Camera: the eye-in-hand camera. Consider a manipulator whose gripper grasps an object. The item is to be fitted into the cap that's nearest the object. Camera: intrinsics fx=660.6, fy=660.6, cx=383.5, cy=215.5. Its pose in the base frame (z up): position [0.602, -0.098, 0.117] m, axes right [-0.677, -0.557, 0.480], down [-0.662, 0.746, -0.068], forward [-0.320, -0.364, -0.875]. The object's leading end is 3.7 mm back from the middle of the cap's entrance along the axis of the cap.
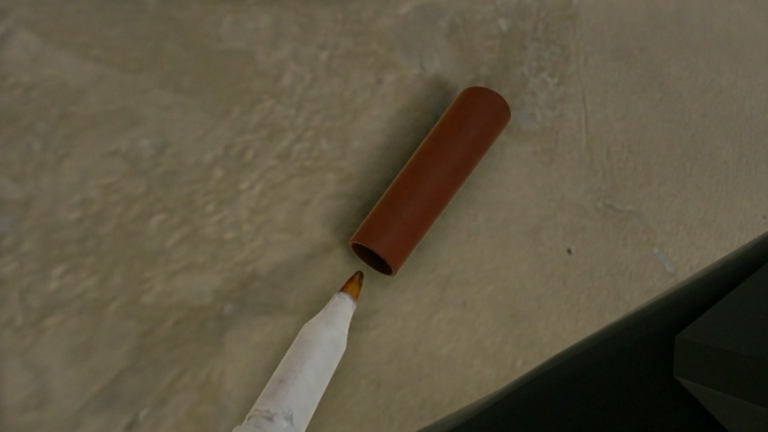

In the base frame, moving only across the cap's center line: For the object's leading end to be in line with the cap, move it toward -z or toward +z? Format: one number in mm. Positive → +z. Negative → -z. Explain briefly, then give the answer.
Move to the right ≈ 0.1 mm, along [-0.93, 0.01, 0.36]
Move away from the viewer ≈ 1.8 mm, along [-0.36, -0.02, -0.93]
z: 0.1 × 0.36 + 1.8 × -0.93 = -1.6 mm
Final answer: -1.6
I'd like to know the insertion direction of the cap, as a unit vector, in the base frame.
[0.00, -1.00, 0.03]
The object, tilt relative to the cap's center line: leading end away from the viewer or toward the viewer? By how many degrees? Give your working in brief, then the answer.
If it were straight, the object would be seen about 75° from end-on
It's seen about 51° from end-on
Its back end leans 75 - 51 = 24° toward the viewer, so its leading end points away from the viewer
Final answer: Away, 24 degrees
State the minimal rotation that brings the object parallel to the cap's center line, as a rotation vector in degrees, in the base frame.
[-25, 0, 3]
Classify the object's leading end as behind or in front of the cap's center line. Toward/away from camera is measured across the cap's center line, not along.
In front
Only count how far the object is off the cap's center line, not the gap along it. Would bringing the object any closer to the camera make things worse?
Yes
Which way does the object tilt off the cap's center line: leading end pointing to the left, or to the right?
Left
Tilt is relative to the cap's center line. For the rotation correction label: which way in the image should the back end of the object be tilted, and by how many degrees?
Left, 6°
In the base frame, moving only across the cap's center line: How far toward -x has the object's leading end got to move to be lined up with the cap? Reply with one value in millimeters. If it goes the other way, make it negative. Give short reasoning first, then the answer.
Move to the right ≈ 0.1 mm, along [-0.93, 0.01, 0.36]
Move away from the viewer ≈ 1.8 mm, along [-0.36, -0.02, -0.93]
x: 0.1 × -0.93 + 1.8 × -0.36 = -0.7 mm
Final answer: 0.7
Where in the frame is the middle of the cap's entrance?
(371, 258)
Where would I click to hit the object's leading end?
(361, 272)
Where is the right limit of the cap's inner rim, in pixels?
(392, 274)
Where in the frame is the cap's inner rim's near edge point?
(376, 253)
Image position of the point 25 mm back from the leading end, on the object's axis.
(299, 382)
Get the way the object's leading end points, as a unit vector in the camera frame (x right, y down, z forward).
[0.36, -0.62, 0.70]
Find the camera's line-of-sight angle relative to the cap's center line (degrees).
74 degrees
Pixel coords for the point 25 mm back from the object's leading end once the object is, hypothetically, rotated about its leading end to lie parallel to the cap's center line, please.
(274, 387)
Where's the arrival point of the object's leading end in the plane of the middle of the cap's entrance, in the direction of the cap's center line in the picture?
(372, 256)
